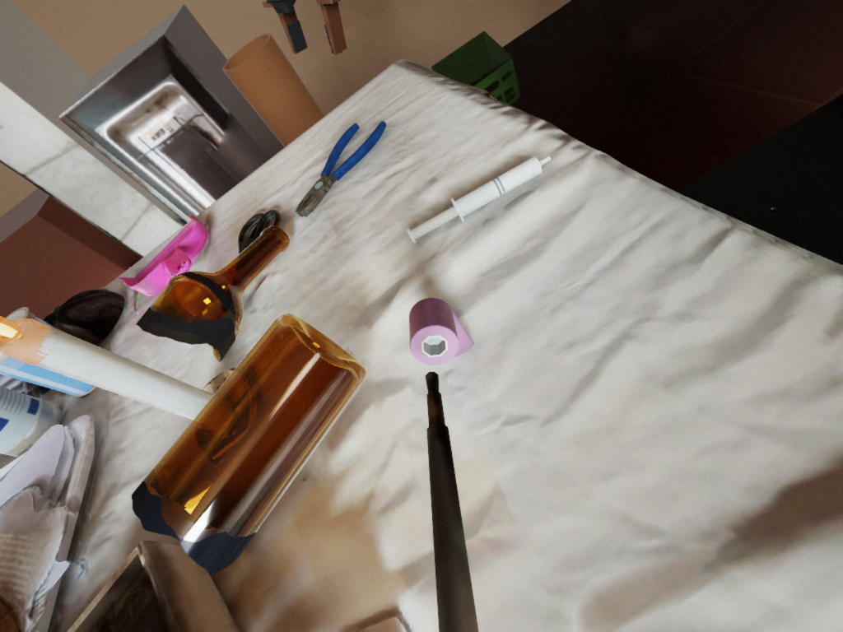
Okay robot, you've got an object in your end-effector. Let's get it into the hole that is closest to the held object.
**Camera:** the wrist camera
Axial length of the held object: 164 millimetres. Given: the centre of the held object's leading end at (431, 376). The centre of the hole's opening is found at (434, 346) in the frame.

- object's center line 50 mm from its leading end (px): (438, 436)
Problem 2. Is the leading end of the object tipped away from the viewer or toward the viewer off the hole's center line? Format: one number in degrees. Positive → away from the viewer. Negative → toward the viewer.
13
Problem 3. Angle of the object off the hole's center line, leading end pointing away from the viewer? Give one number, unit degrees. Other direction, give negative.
13
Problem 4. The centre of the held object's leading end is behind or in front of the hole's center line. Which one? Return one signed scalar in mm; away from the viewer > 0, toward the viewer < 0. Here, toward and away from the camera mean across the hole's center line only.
0.0
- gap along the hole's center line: 25.4 mm
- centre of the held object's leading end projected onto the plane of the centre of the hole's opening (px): (428, 347)
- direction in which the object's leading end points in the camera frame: [-0.02, -0.31, 0.95]
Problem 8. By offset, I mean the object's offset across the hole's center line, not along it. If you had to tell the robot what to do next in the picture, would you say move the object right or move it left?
I'd say move it right.
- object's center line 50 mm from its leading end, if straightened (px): (440, 459)
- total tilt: 13°
